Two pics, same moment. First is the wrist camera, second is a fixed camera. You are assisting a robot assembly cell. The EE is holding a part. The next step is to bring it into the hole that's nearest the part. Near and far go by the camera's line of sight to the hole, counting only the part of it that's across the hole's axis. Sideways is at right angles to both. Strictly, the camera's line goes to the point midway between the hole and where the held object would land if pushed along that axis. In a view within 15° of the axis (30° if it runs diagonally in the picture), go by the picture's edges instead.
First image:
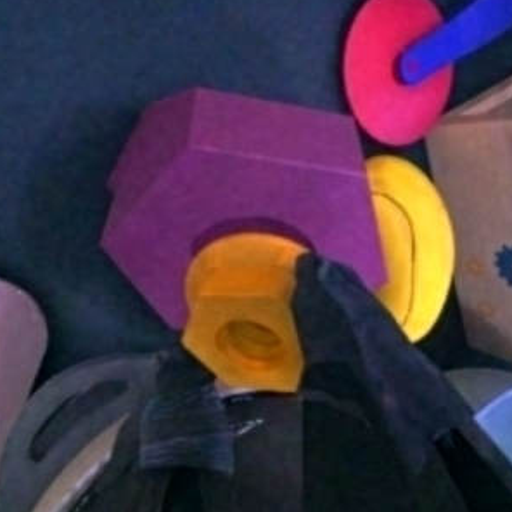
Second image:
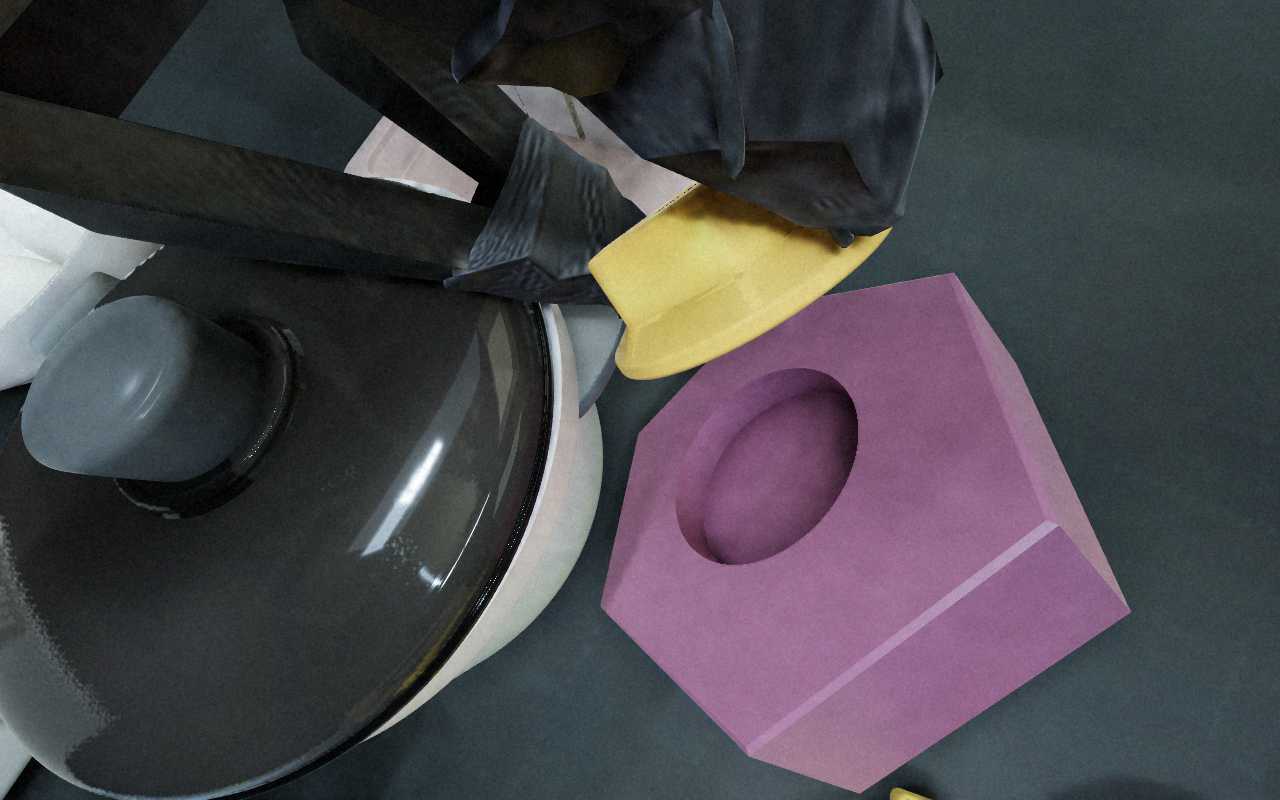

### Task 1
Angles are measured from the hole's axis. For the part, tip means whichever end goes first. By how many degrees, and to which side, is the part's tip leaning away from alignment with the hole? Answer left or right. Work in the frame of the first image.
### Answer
15.1 degrees, right
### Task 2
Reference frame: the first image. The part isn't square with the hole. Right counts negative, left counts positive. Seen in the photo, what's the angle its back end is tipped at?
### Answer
15.1°
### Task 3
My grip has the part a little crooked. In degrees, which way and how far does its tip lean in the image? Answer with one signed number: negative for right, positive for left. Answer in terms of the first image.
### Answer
-15.1°
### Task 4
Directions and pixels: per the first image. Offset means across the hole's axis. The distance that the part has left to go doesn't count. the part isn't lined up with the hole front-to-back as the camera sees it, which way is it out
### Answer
forward, toward the camera
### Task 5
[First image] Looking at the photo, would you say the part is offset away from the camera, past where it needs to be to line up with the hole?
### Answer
No
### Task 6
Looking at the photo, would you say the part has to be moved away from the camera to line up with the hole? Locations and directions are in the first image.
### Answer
Yes
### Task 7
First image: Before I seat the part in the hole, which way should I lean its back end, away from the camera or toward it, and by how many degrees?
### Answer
Away from the camera, by 10.3 degrees.
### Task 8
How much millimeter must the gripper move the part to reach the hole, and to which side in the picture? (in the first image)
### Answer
3.3 mm to the left
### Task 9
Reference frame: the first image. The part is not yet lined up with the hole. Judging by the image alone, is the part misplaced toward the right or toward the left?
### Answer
Toward the right
